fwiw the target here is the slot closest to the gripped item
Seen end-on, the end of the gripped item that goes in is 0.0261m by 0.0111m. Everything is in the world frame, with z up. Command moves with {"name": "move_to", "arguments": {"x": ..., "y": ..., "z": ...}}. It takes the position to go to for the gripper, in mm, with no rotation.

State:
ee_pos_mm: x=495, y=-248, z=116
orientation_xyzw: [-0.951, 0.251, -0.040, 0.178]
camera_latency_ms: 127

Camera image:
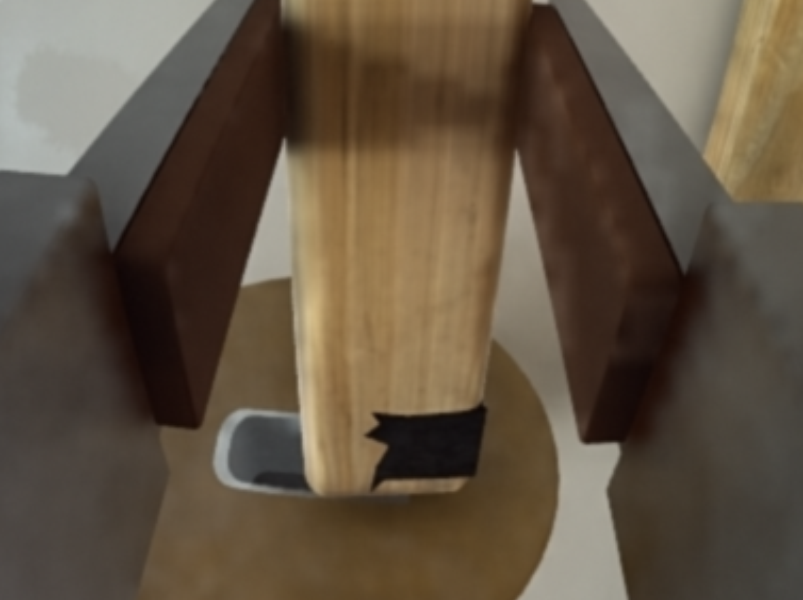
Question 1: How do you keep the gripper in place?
{"name": "move_to", "arguments": {"x": 495, "y": -248, "z": 116}}
